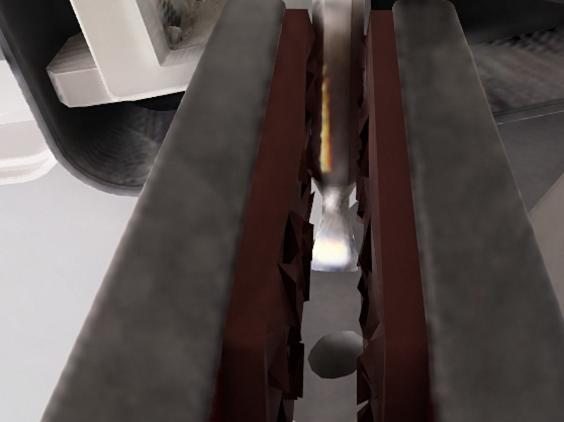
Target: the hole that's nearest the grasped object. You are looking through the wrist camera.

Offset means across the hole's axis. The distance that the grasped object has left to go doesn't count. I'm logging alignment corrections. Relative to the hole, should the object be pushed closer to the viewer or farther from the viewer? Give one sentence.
It should be pushed farther from the viewer.
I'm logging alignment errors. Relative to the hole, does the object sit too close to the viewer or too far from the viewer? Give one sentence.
It sits too close to the viewer.
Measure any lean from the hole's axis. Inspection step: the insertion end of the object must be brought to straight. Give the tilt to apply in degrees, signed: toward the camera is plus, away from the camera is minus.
-8.5°
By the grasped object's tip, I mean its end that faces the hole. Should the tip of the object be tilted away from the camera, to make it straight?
Yes
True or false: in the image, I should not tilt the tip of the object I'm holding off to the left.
True
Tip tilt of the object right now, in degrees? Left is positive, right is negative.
+16.7°
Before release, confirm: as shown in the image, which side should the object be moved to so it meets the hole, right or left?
Left
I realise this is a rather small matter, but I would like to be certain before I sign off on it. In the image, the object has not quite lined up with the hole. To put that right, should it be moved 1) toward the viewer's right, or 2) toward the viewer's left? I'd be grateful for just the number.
2
